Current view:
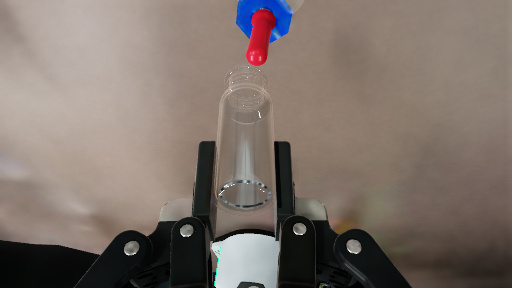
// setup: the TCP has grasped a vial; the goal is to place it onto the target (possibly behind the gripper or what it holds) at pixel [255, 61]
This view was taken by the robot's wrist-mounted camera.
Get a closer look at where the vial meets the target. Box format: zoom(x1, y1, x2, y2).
zoom(200, 40, 300, 140)
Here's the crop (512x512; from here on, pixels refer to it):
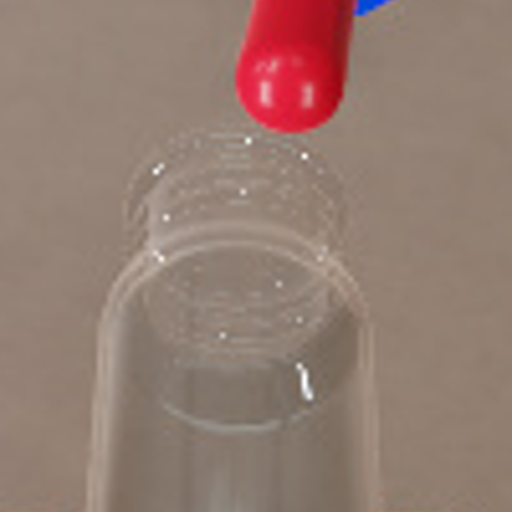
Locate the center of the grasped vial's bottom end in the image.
(237, 208)
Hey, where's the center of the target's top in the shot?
(285, 107)
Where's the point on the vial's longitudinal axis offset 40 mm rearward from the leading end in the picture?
(234, 502)
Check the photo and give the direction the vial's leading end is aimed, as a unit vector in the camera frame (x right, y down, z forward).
[-0.01, -0.78, 0.62]
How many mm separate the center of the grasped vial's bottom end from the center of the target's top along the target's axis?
21 mm
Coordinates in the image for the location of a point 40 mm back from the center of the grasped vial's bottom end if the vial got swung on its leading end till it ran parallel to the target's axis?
(174, 494)
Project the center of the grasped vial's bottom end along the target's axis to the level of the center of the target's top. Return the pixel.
(264, 83)
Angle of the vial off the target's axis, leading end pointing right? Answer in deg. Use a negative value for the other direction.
-8
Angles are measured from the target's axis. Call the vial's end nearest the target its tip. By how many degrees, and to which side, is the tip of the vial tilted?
8° to the left
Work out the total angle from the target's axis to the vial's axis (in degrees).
8°
